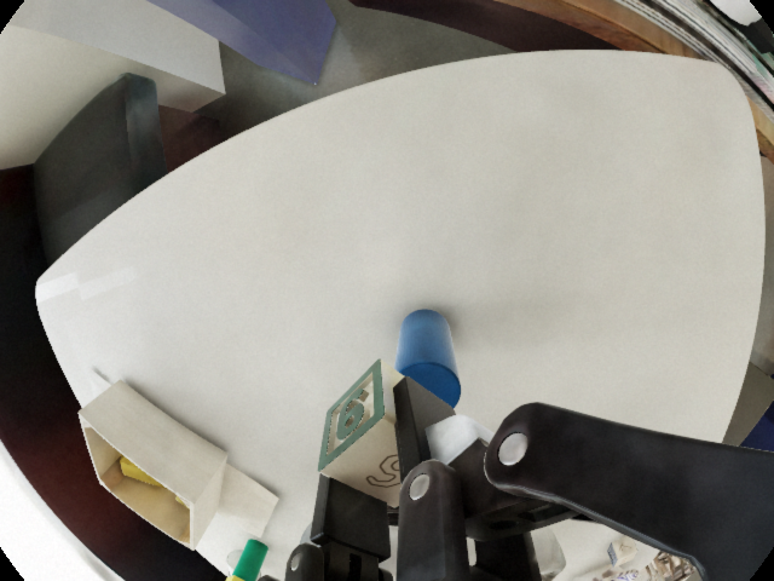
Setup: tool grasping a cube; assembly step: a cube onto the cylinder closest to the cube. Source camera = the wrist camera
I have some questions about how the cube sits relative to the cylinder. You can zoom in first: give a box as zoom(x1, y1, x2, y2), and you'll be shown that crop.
zoom(300, 290, 570, 560)
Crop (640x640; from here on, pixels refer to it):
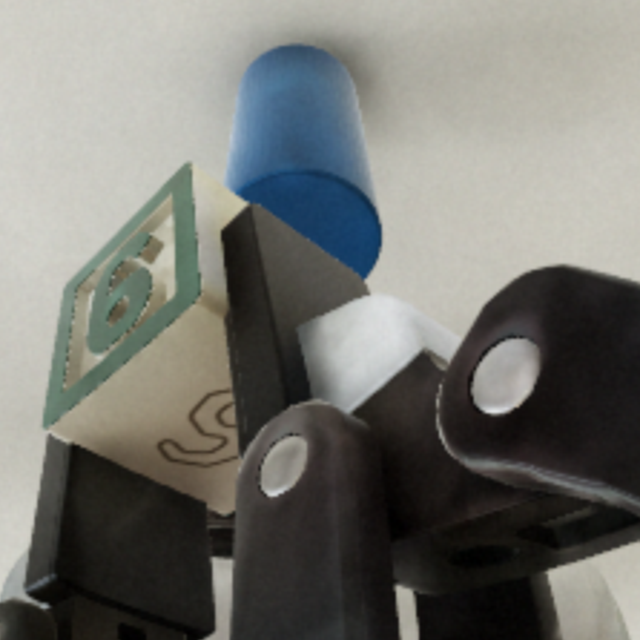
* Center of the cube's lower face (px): (200, 277)
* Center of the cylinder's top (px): (298, 245)
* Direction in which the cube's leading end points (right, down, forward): [-0.06, -0.29, 0.95]
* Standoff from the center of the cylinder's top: 1.47 cm
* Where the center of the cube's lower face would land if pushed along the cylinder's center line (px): (209, 224)
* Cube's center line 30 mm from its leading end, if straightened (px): (176, 424)
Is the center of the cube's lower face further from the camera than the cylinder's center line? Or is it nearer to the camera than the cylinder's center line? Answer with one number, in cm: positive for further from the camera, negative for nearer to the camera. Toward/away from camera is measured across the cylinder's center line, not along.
-0.32
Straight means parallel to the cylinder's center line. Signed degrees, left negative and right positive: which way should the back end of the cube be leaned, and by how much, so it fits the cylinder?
-9°
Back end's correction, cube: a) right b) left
b
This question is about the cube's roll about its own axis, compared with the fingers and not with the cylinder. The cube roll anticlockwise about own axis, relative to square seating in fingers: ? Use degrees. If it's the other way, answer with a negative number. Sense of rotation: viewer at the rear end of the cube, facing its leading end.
-1
